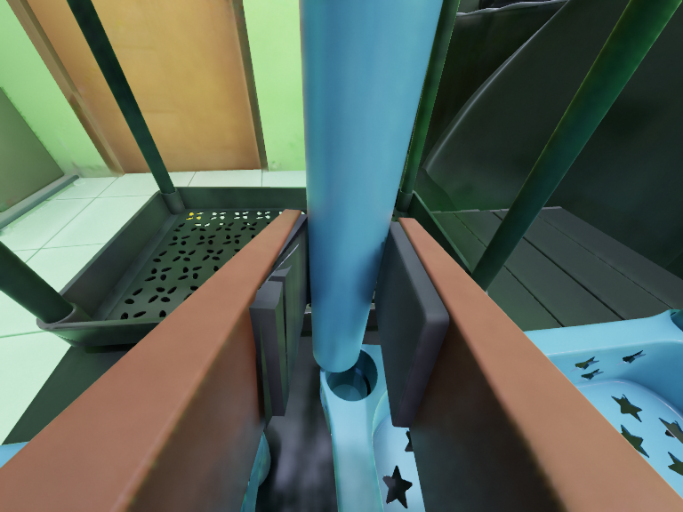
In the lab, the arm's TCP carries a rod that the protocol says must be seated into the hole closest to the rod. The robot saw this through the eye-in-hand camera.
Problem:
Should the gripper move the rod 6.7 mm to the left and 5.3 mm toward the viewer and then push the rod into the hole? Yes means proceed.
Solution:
No. That move goes the wrong way. Tilt the rod's back end 5° toward the viewer, pivoting on its bottom. Move the rod 6.7 mm to the right and 5.3 mm toward the viewer. Then slide it straight in.
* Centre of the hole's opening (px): (351, 371)
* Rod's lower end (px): (336, 351)
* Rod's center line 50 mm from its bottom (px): (346, 242)
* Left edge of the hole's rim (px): (325, 367)
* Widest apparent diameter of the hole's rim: 55 px
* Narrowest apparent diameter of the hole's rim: 51 px
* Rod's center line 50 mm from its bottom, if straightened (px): (343, 251)
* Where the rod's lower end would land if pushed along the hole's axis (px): (335, 355)
